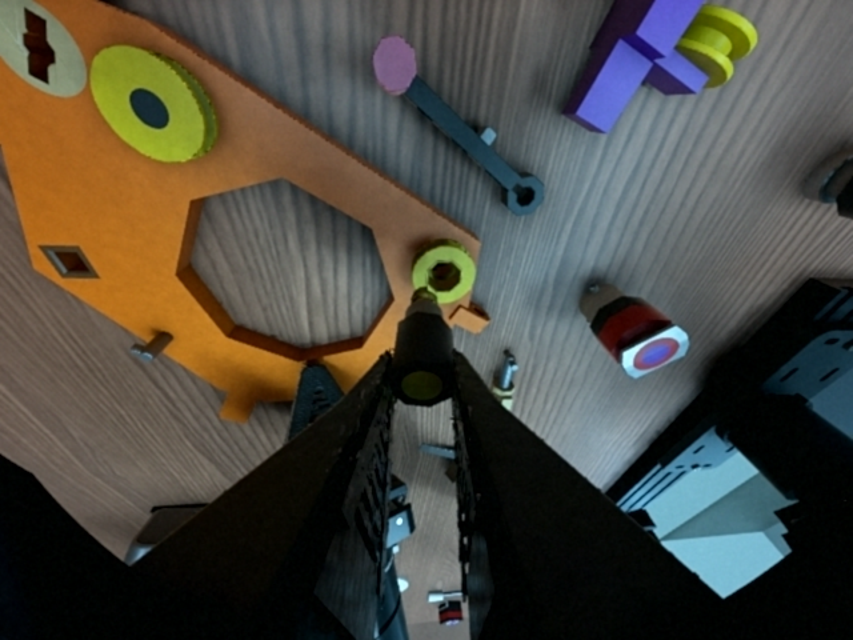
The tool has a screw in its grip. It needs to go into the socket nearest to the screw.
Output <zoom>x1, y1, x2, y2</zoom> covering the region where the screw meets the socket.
<zoom>330, 200, 510, 380</zoom>
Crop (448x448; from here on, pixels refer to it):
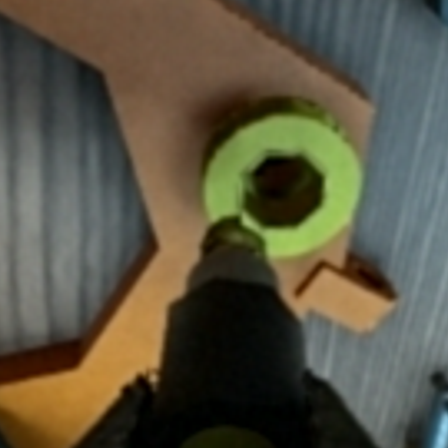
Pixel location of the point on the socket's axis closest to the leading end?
(300, 252)
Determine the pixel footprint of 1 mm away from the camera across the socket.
4.1
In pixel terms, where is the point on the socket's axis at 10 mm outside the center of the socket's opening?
(289, 215)
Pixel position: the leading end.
(234, 240)
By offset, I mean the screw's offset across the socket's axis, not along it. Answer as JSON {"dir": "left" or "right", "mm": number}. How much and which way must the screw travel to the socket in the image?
{"dir": "right", "mm": 12}
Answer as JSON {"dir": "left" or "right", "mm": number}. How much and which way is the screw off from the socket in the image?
{"dir": "left", "mm": 12}
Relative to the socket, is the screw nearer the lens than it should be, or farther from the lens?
Nearer
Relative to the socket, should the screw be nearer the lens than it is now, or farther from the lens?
Farther
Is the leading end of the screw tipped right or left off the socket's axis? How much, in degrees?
right, 6°
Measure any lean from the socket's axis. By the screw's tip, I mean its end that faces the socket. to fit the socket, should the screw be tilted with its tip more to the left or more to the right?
left
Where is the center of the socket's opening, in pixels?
(282, 192)
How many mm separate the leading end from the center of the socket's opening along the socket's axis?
24 mm
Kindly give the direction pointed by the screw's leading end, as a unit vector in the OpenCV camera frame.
[0.01, -0.58, 0.81]
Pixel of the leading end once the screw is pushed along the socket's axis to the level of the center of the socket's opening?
(224, 180)
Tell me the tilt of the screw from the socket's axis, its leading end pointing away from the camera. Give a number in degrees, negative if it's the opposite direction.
2
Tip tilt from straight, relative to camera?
2° away from the camera.
